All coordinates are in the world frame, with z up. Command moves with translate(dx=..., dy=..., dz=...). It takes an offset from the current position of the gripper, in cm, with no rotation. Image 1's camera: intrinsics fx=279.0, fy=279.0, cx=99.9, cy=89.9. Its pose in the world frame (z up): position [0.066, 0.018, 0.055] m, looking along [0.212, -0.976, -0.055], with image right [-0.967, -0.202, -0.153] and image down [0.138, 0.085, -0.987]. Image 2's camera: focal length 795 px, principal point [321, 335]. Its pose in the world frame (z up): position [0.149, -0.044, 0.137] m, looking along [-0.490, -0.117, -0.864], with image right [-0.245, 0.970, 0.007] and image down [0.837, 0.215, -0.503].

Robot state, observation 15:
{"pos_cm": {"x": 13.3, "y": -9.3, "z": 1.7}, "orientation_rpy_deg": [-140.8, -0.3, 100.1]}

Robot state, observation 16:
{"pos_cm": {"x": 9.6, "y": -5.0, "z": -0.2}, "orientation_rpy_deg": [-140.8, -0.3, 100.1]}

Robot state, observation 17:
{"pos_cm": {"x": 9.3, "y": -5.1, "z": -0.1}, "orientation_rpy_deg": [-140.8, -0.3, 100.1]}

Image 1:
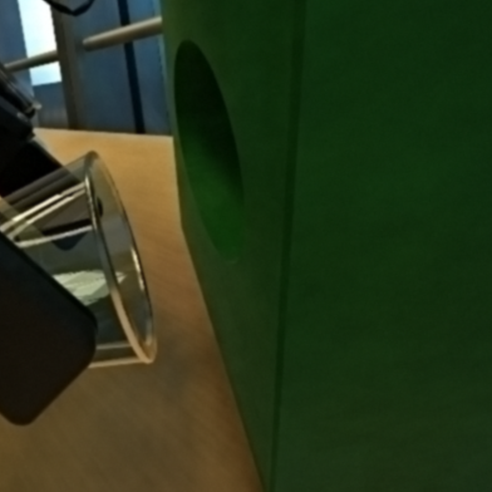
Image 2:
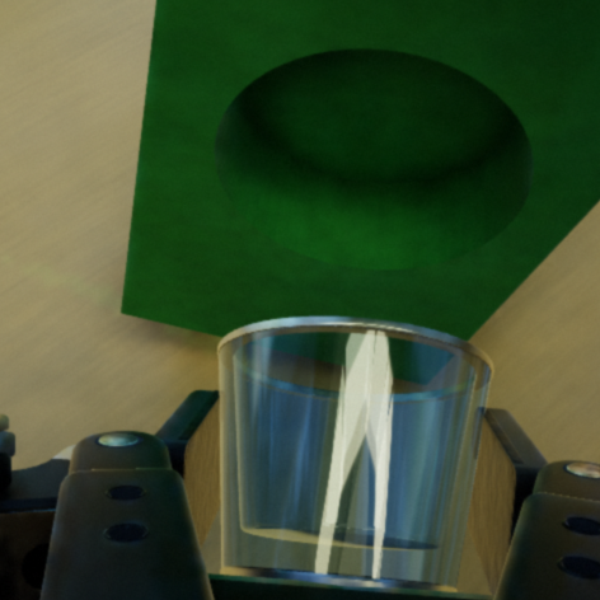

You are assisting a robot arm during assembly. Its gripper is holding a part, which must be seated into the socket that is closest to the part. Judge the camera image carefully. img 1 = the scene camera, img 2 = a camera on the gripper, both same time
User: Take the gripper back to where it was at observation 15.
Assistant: translate(dx=4.0, dy=-4.2, dz=1.8)
